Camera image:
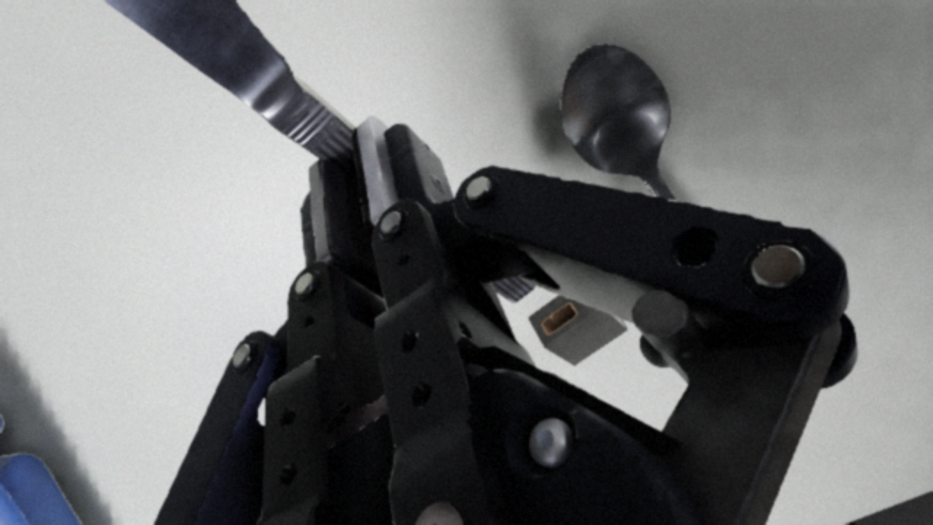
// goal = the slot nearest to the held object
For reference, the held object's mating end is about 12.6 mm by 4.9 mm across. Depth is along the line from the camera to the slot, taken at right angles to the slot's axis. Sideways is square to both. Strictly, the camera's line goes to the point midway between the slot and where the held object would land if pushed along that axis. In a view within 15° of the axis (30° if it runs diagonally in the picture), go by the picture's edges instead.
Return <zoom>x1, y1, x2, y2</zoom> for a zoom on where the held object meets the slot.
<zoom>470, 230, 620, 380</zoom>
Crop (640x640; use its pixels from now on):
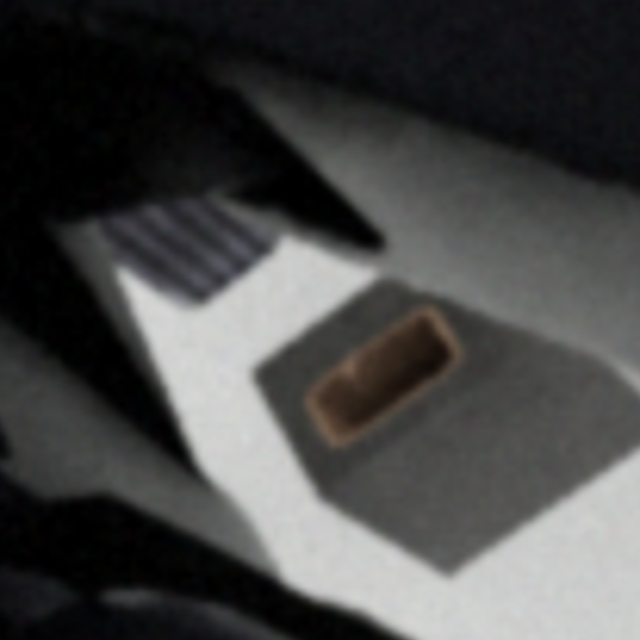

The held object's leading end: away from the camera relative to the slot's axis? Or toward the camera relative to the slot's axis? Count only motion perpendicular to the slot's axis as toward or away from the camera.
away

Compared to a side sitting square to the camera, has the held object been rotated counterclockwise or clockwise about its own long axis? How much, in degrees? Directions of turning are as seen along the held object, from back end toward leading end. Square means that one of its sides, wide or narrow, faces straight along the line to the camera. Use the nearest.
clockwise, 16.9°

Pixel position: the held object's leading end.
[229, 262]

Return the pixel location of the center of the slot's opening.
[381, 376]

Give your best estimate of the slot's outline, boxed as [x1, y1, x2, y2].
[308, 308, 457, 444]

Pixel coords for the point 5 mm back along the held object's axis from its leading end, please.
[204, 242]

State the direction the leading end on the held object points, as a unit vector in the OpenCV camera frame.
[0.53, 0.40, 0.75]

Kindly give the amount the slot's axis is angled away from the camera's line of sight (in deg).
29.6°

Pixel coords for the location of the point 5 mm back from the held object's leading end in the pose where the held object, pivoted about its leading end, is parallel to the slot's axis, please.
[204, 243]

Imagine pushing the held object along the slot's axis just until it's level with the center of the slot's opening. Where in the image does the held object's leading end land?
[339, 343]
